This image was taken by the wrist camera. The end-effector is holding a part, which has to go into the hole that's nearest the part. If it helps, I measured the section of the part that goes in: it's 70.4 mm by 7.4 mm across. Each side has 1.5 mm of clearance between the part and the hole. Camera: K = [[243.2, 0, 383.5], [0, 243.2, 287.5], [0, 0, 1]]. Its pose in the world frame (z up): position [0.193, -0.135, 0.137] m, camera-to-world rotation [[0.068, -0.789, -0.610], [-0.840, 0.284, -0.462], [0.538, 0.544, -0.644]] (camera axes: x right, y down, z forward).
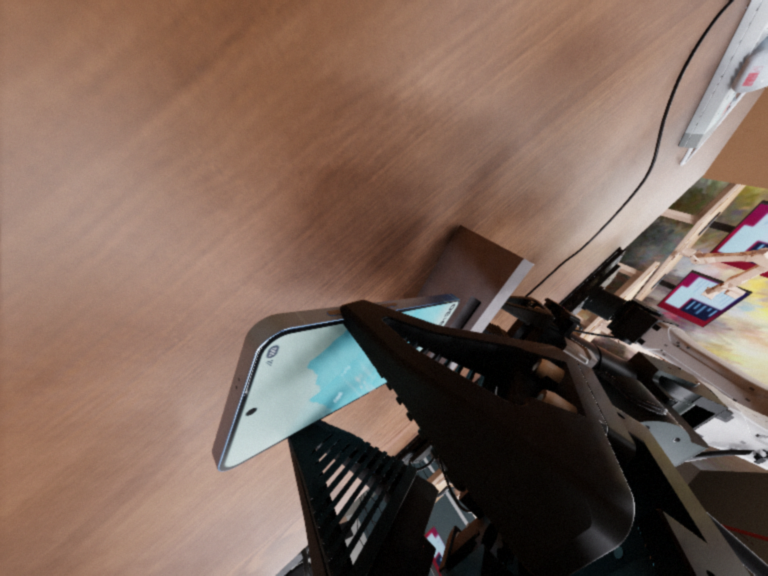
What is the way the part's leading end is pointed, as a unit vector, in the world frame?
[-0.42, -0.89, -0.19]
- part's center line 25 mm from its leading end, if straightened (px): (415, 332)
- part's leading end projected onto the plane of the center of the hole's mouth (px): (453, 331)

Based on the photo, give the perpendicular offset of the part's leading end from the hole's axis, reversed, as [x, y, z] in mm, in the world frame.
[-1.5, 0.8, 0.3]

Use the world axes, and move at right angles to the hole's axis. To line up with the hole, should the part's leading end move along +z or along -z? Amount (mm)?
0.3 mm +z
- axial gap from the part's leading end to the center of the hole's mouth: 27.7 mm

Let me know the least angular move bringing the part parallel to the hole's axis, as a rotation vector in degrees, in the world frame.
[-10, 5, -1]
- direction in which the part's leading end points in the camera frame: [0.61, -0.02, 0.79]
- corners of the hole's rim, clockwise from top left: (471, 295), (481, 302), (434, 367), (427, 358)

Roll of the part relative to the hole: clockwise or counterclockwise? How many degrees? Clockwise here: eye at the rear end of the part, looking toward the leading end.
0.1° counterclockwise

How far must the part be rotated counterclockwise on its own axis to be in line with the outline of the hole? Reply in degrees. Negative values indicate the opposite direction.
-0.1

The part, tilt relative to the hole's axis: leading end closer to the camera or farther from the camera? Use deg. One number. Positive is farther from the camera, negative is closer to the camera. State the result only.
+7.4

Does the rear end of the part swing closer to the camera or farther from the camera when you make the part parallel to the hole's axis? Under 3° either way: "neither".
farther
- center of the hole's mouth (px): (452, 332)
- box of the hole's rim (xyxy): [427, 295, 481, 367]
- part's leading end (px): (435, 331)
